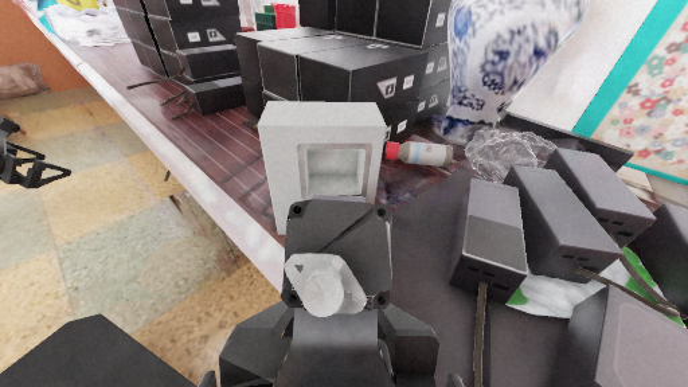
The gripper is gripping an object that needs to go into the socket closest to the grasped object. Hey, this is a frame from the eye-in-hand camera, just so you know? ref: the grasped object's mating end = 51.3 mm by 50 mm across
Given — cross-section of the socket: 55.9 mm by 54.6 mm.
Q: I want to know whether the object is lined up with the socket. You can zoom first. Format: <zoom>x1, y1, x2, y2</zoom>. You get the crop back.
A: <zoom>270, 100, 440, 270</zoom>
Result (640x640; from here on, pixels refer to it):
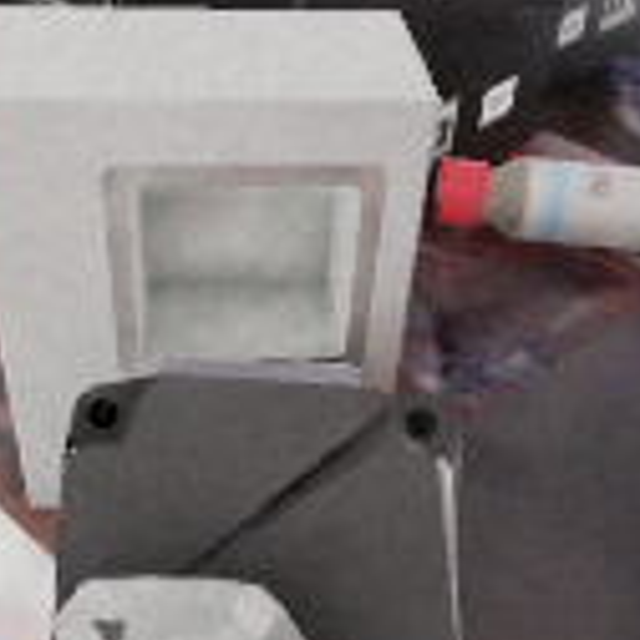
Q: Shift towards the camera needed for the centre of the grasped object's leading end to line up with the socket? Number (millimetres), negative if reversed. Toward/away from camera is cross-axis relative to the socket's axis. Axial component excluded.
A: +36.2
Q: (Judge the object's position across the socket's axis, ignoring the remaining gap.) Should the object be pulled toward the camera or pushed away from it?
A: pulled
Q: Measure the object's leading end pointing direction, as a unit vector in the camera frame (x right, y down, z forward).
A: [0.00, -0.71, 0.71]
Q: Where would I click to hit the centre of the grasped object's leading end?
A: [252, 420]
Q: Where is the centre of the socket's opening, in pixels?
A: [244, 278]
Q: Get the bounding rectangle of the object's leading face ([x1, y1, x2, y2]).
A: [154, 353, 356, 478]
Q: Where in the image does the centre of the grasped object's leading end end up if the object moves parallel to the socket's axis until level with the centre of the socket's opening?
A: [250, 383]
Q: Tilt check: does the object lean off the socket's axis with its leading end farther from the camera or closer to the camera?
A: closer
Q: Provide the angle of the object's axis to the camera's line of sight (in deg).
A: 49
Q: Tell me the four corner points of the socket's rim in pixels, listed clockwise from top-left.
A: [126, 185], [363, 184], [343, 358], [139, 361]
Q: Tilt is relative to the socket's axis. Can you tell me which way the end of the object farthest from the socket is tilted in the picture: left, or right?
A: Left
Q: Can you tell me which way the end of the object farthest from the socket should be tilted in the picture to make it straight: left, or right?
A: Right
